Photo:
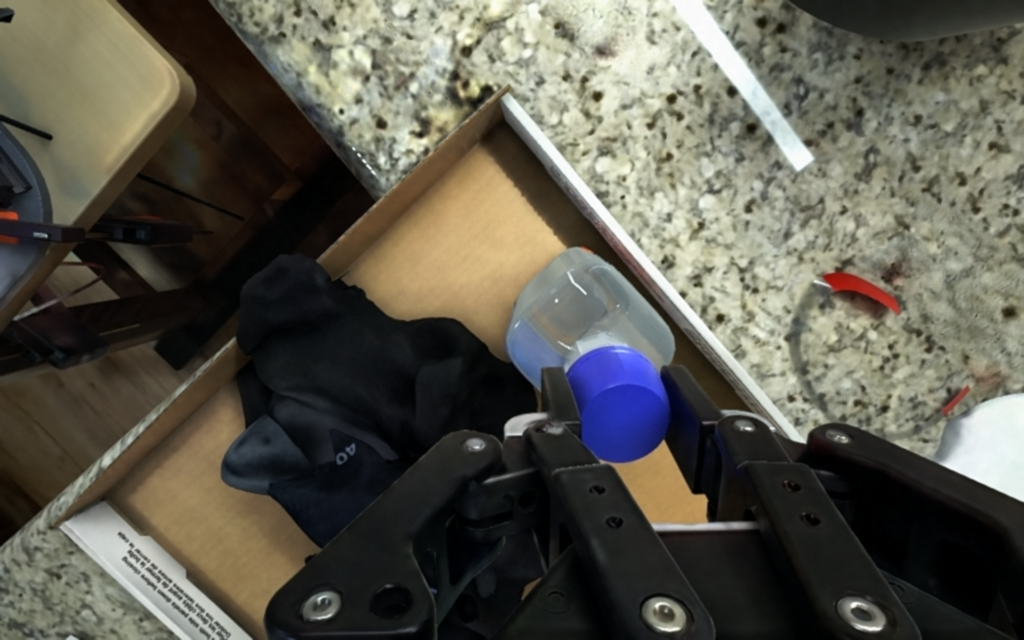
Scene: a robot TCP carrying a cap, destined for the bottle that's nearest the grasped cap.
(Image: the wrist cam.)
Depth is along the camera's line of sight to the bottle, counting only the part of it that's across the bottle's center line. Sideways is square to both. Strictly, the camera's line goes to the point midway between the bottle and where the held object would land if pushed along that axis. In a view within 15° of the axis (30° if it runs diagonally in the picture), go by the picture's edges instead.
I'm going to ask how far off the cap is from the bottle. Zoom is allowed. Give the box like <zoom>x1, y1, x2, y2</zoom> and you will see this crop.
<zoom>530, 320, 670, 460</zoom>
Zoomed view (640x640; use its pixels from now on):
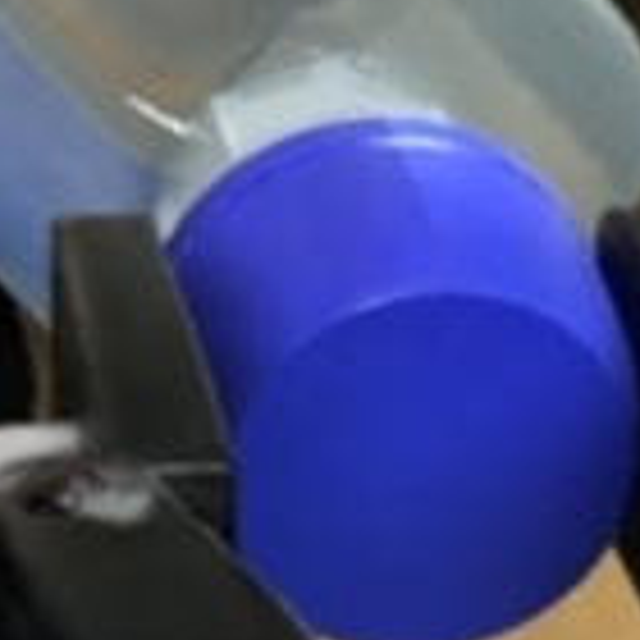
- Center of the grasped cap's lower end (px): x=363, y=322
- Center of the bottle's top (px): x=343, y=270
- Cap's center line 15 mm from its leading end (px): x=409, y=426
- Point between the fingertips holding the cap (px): x=371, y=349
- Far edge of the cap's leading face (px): x=444, y=504
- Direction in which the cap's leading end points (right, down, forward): [-0.03, -0.32, 0.95]
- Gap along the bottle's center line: 14.0 mm
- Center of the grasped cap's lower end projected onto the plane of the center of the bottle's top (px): x=338, y=266
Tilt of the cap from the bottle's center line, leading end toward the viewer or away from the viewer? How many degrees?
9° toward
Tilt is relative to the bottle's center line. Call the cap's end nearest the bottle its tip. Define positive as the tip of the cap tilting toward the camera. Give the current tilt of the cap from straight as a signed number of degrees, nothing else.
9
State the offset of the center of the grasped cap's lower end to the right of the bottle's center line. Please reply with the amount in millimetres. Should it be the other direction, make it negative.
-0.2
